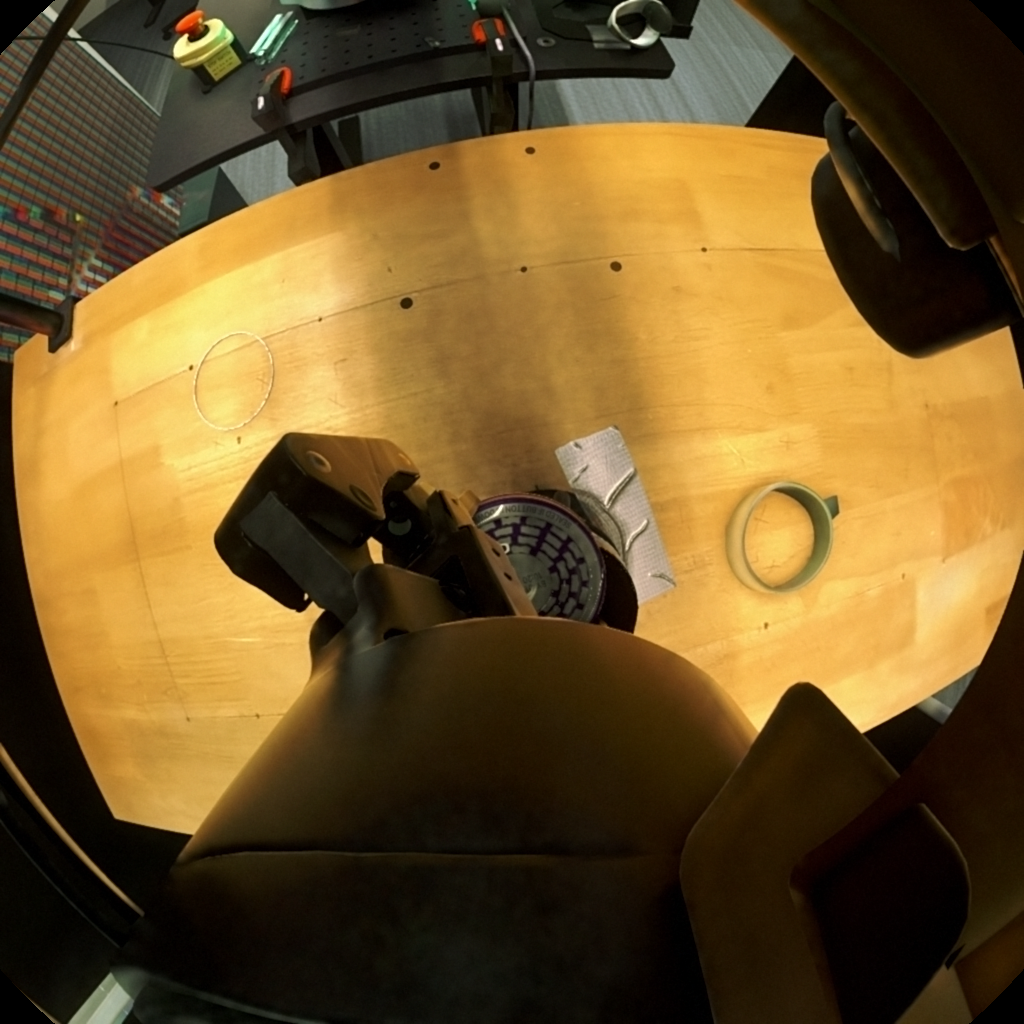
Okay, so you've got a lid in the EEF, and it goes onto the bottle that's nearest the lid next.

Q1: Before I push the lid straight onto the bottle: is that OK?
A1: Not yet. Swing the lid's back end 6° toward the top of the picture, pivoting on its leading end. Shift the lid 21.8 mm right and 19.1 mm toward the bottom of the picture. Then guide it straight on.

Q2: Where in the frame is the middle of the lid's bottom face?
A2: [517, 579]

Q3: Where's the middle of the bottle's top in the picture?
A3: [569, 617]

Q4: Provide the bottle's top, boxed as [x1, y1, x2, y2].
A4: [498, 547, 638, 681]

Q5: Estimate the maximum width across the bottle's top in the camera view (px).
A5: 142 px

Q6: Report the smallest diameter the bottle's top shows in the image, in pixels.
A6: 133 px

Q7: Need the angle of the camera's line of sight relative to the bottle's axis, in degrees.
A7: 17°

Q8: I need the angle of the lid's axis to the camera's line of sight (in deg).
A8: 17°

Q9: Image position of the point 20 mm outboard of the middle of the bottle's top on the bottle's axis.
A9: [574, 631]

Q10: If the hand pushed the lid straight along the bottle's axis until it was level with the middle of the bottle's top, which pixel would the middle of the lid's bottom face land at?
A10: [517, 573]
